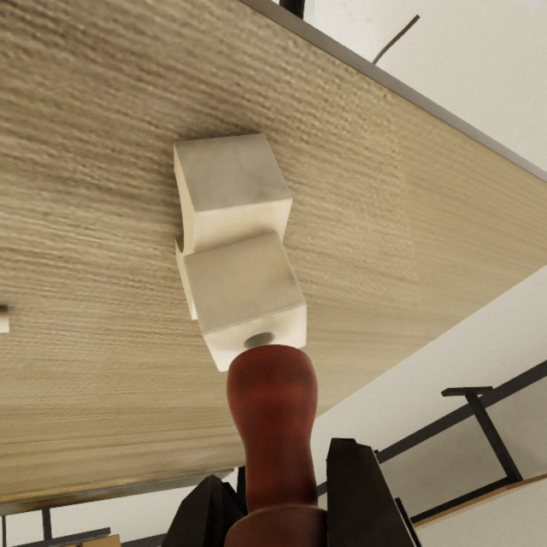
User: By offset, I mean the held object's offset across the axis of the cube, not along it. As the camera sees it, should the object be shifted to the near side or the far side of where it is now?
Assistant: the far side
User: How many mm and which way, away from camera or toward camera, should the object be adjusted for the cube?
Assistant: 5.5 mm away from the camera.
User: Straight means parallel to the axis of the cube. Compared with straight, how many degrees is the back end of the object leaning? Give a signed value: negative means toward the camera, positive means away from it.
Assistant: -13°
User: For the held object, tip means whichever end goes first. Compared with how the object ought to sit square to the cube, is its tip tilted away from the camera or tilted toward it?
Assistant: Away from the camera
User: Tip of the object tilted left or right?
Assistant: Right
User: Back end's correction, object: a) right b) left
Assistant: a
